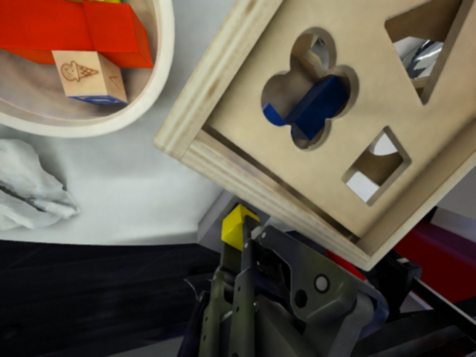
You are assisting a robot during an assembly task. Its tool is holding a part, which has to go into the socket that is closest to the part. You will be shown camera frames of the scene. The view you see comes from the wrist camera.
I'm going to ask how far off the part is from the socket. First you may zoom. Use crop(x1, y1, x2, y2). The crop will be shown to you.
crop(210, 150, 310, 250)
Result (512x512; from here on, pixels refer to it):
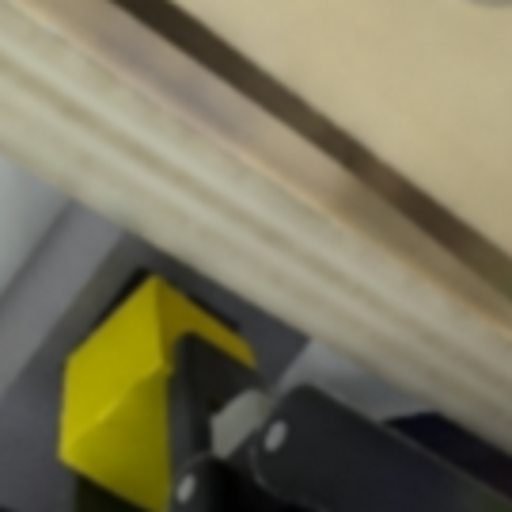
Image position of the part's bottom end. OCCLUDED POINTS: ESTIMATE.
(158, 352)
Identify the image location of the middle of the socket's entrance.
(152, 347)
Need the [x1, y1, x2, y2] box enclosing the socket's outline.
[59, 264, 242, 423]
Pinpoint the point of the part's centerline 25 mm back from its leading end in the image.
(165, 431)
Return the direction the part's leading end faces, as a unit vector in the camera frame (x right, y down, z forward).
[-0.04, -0.38, 0.92]
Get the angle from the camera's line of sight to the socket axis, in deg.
36°
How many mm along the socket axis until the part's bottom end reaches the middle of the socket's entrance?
5.6 mm
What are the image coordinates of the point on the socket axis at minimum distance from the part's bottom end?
(157, 360)
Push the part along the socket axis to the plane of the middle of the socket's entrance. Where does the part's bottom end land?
(153, 339)
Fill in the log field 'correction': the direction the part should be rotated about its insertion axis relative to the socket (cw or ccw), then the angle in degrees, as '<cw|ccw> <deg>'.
ccw 4
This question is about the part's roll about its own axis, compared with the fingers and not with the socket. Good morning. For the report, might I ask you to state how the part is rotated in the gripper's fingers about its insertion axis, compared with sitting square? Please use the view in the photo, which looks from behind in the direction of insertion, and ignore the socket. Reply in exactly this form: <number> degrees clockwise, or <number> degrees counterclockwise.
5 degrees clockwise
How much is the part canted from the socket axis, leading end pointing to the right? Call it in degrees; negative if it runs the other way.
10
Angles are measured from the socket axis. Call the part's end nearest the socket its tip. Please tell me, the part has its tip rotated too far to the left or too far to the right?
Too far to the right.
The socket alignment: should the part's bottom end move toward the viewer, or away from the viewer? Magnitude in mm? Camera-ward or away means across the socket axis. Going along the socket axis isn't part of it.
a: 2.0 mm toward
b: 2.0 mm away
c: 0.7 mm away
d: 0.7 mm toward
b
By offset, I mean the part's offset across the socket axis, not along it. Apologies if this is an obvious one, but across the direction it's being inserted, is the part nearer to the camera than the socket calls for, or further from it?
nearer
